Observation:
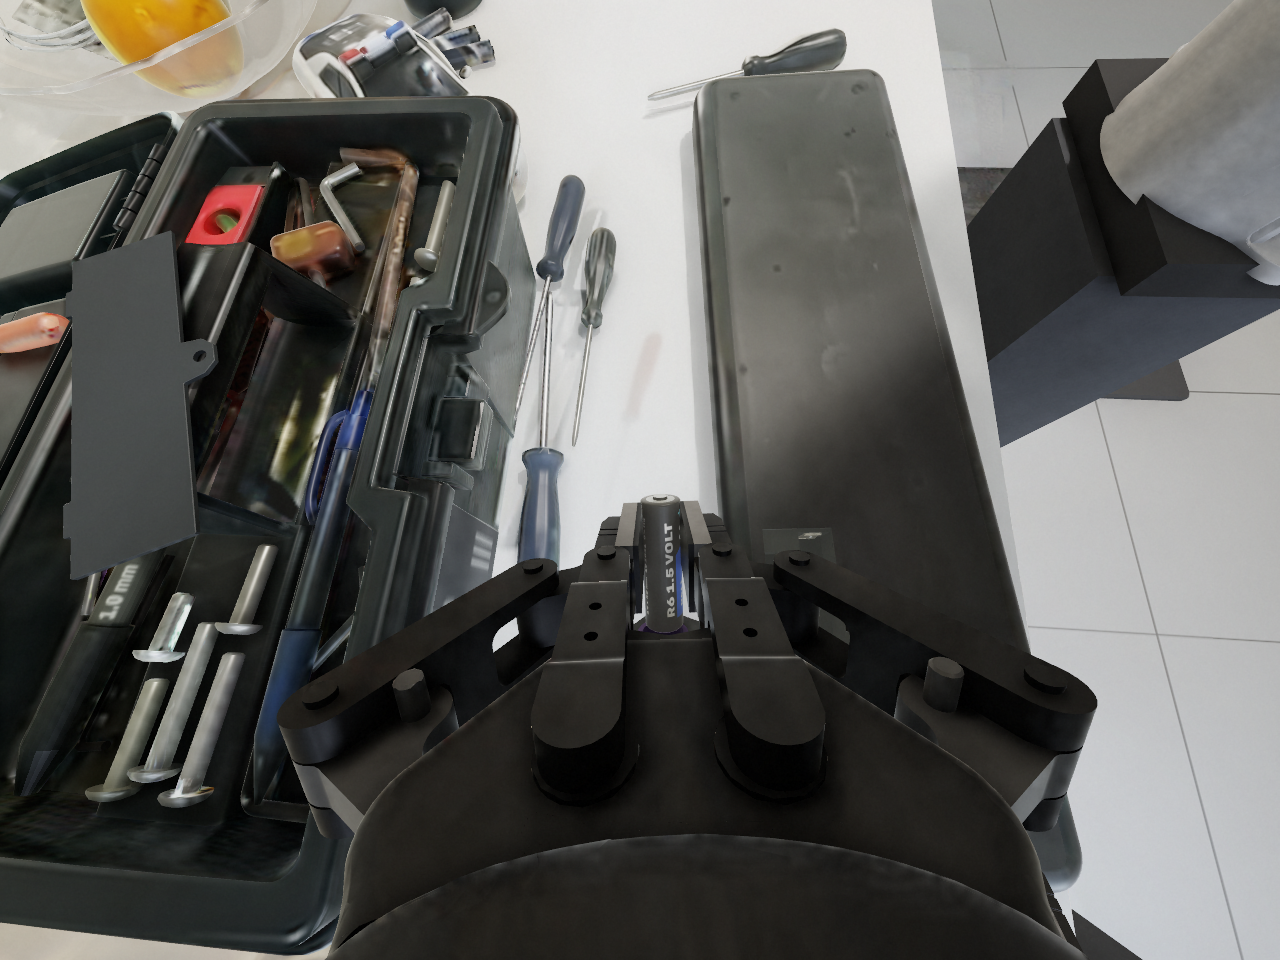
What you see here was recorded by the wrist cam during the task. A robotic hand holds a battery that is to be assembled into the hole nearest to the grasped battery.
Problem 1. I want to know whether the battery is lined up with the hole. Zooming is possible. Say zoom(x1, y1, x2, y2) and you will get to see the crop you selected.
zoom(580, 470, 760, 650)
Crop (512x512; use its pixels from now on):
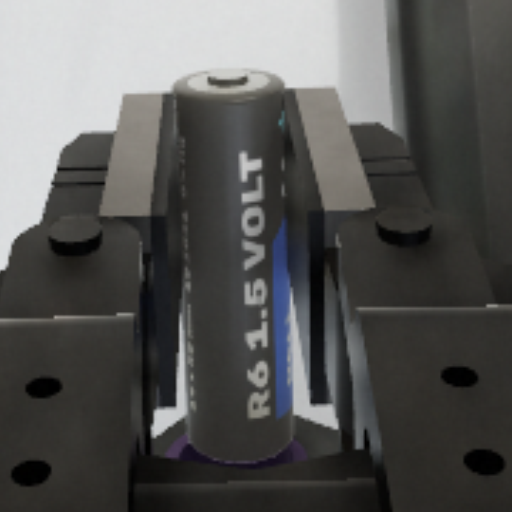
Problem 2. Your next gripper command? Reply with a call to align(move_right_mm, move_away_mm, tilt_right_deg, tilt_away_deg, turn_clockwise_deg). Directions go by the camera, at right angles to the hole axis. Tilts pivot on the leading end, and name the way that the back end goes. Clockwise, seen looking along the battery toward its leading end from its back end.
align(-0.7, -3.9, 0, 0, 0)
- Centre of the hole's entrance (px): (235, 460)
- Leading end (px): (240, 436)
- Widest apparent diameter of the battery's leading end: 106 px
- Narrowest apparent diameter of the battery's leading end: 58 px
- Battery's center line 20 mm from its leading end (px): (235, 295)
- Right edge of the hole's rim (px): (294, 459)
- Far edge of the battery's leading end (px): (239, 408)
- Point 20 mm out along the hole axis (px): (232, 316)
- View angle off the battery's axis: 59°
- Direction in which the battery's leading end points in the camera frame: [0.04, 0.97, 0.23]
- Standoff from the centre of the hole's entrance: 1.0 mm
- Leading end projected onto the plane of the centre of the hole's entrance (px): (240, 443)
